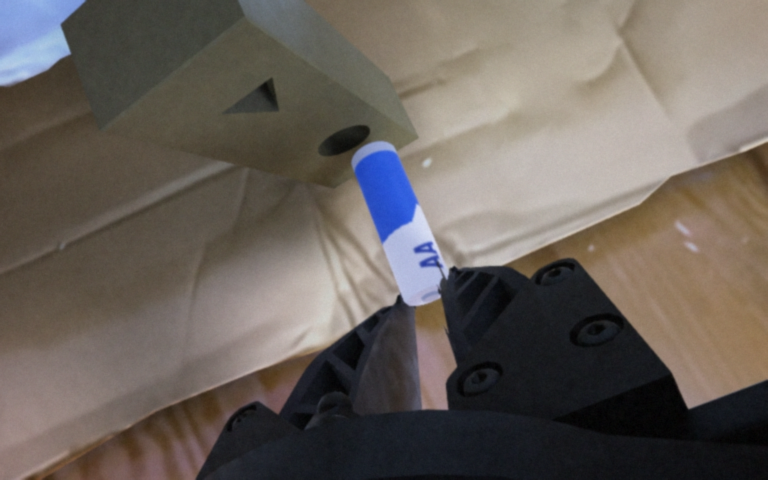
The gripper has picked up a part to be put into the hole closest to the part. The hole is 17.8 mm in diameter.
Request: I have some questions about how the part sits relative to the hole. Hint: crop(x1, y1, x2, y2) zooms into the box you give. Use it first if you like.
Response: crop(250, 40, 530, 320)
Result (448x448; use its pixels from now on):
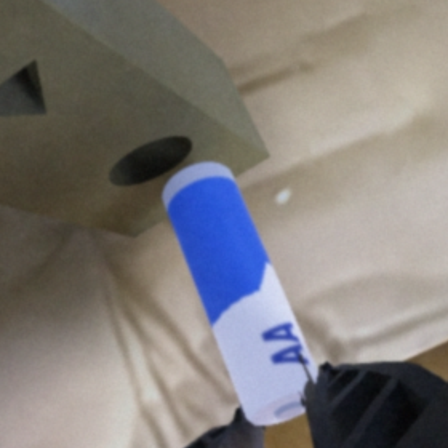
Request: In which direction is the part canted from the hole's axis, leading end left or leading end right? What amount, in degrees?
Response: Right, 3°
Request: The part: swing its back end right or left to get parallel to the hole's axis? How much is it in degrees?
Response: Right, 3°
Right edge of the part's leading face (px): (230, 169)
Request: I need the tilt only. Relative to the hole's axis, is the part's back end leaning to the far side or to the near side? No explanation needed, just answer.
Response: Near side
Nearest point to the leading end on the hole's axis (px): (167, 197)
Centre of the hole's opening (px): (150, 162)
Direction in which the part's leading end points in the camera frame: [-0.33, -0.85, 0.42]
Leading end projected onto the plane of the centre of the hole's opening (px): (179, 148)
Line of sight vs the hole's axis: 68°
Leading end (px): (196, 183)
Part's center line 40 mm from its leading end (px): (269, 362)
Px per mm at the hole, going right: 5.1
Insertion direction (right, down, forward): [-0.41, -0.89, 0.18]
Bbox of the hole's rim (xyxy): [108, 136, 192, 185]
